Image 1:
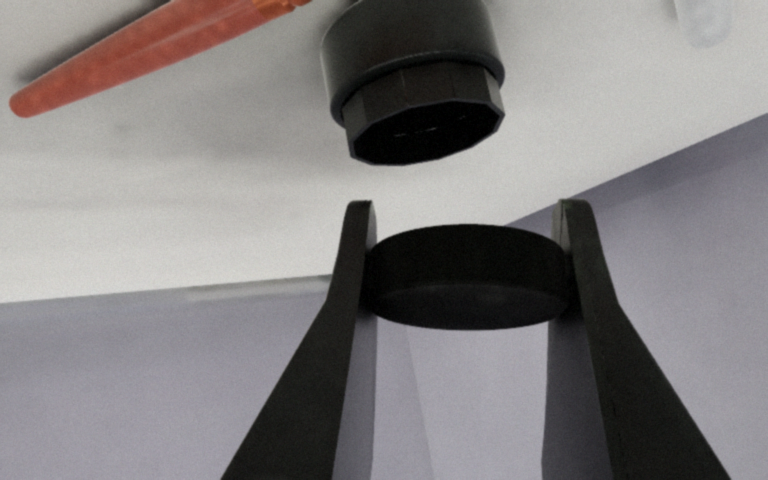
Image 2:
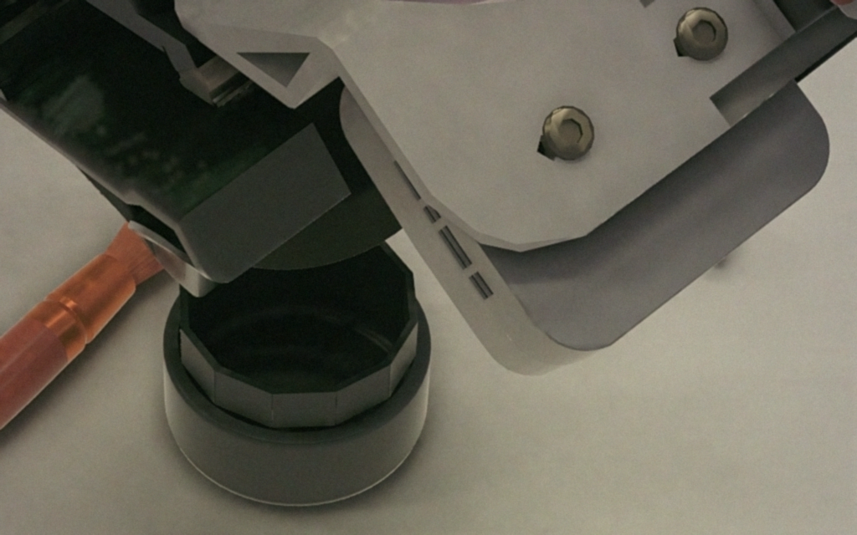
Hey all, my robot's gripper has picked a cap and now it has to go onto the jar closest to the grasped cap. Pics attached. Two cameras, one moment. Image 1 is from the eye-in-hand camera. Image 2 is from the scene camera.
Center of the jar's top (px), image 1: (425, 136)
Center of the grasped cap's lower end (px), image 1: (464, 259)
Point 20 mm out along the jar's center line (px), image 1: (440, 209)
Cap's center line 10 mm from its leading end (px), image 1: (464, 298)
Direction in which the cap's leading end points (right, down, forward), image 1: [0.04, -0.93, 0.35]
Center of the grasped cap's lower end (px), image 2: (315, 159)
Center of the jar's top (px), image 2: (297, 300)
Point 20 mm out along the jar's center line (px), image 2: (299, 223)
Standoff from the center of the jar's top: 34 mm
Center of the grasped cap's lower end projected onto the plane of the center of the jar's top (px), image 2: (312, 291)
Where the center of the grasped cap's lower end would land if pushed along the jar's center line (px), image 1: (437, 133)

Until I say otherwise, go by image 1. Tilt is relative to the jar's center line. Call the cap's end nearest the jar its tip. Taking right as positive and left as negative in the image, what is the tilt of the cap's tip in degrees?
11°

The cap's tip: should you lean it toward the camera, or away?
toward

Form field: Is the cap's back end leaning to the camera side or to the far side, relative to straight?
The back end leans 11° to the camera side.

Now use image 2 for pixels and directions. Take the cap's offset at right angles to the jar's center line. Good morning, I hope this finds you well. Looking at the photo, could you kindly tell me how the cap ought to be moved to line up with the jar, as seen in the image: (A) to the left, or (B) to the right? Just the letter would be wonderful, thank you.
A

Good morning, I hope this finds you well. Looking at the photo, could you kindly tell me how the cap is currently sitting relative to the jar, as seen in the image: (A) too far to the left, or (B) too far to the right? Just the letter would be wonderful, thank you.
B

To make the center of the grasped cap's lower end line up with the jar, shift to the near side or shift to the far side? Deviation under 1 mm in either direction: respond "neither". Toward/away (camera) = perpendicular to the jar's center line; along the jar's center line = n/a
Near side
